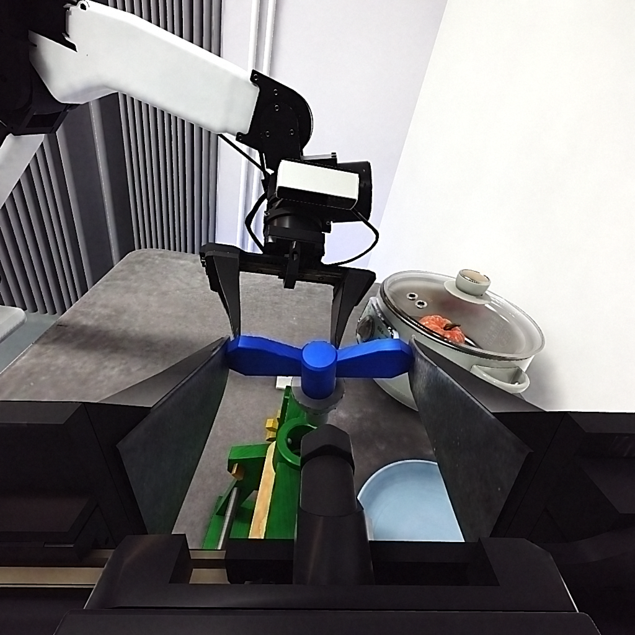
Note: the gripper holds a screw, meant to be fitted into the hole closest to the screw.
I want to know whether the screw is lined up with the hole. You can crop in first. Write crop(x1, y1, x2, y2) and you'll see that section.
crop(250, 320, 420, 490)
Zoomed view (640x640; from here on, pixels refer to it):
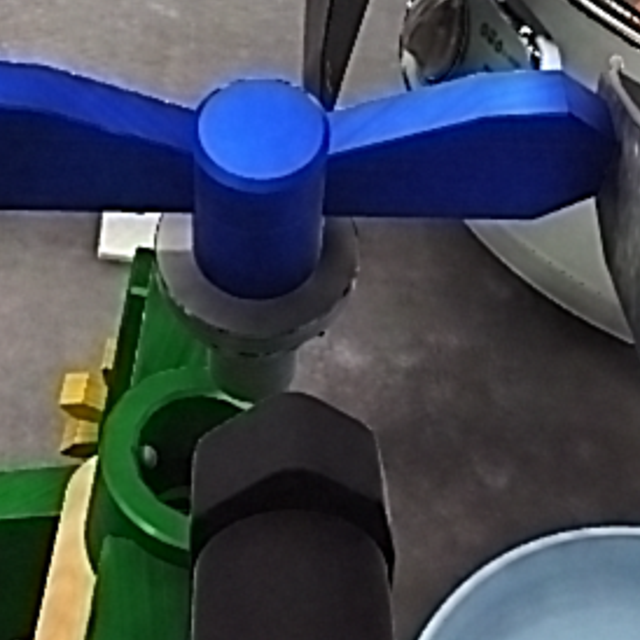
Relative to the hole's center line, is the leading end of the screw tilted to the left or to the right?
Right
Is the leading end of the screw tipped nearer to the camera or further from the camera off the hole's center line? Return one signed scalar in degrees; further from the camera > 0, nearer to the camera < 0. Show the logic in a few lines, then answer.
Leading end at [252, 365]
50 mm back along its center line: [260, 141]
If it were straight, that would be at [337, 70]
The difference has a component of 73.0 px nearer to the camera
At about 5.47 px/mm, that's 73.0 / 5.47 = 13.3 mm
Its back end leans asin(13.3 / 50) = 15° that way, so its leading end points further from the camera
Answer: 15
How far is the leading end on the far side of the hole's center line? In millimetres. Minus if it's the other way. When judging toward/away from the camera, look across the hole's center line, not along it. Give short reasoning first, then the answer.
Leading end at [252, 365], hole at [208, 451]
Gap along the axis ≈ 15.2 mm
Pushed straight in, it lands at [231, 437]
Its miss has a component of 20.0 px further from the camera
Scale that way ≈ 5.98 px/mm
Offset = 20.0 / 5.98 = 3.3 mm
Answer: 3.3
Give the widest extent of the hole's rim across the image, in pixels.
145
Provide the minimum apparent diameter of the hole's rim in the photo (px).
121
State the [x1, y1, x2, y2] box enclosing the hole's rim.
[135, 391, 278, 517]
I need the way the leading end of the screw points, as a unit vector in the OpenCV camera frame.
[-0.02, 0.69, 0.72]
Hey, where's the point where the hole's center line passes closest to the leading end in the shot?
[227, 378]
